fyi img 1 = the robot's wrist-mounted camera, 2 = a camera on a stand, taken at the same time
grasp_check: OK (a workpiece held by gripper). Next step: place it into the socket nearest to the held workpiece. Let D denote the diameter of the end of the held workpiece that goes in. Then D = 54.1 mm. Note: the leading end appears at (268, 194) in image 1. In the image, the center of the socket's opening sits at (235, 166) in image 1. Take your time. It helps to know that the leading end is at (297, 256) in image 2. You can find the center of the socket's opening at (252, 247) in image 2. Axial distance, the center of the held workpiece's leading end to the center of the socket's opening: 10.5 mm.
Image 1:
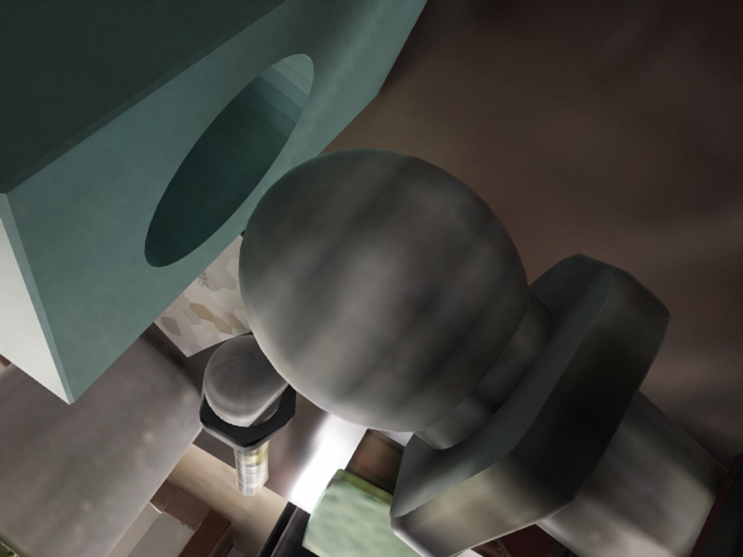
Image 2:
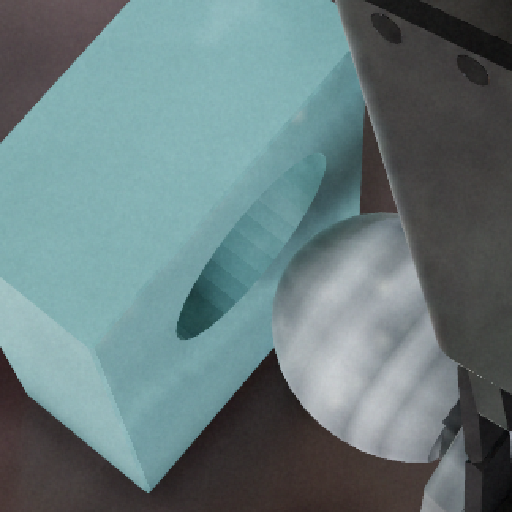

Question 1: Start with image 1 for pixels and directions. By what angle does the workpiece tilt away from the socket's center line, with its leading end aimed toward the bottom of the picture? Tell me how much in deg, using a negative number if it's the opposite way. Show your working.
Leading end at (268, 194)
50 mm back along its center line: (453, 347)
If it were straight, that would be at (458, 340)
The difference has a component of 8.5 px toward the bottom of the picture
At about 4.76 px/mm, that's 8.5 / 4.76 = 1.8 mm
Its rear end leans asin(1.8 / 50) = 2° that way, so its leading end points toward the top of the picture
Final answer: -2

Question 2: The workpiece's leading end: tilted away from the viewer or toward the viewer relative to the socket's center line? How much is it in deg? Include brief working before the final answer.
Leading end at (268, 194)
50 mm back along its center line: (453, 347)
If it were straight, that would be at (458, 340)
The difference has a component of 0.5 px toward the viewer
At about 1.09 px/mm, that's 0.5 / 1.09 = 0.5 mm
Its rear end leans asin(0.5 / 50) = 1° that way, so its leading end points away from the viewer
Final answer: away, 1°

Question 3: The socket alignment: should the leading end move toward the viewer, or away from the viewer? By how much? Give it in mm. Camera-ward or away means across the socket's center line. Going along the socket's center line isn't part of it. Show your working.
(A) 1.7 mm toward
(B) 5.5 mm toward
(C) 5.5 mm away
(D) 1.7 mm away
Image 1: leading end at (268, 194), socket at (235, 166)
Image 2: leading end at (297, 256), socket at (252, 247)
Let g be the gap along the axis, d the offset away from image 1's camera, and s the offset downward in image 1
s ≈ 0.6 mm
In image 1 it looks 8.7 mm out along the axis: 0.96 g + 0.26 d = 8.7
In image 2 it looks -4.9 mm across the axis (down is positive): 0.93 d + 0.36 s = -4.9
Solving: g = 10.6 mm, d = -5.5 mm
Final answer: C
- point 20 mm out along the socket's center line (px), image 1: (309, 222)
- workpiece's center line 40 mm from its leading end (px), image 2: (430, 361)
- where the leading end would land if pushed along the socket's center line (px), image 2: (262, 229)
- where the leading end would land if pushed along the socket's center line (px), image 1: (228, 163)

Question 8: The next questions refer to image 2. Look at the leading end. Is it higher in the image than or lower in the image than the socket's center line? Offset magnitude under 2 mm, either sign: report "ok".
higher

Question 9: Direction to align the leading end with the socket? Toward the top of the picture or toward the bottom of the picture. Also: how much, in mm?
down, 4.9 mm
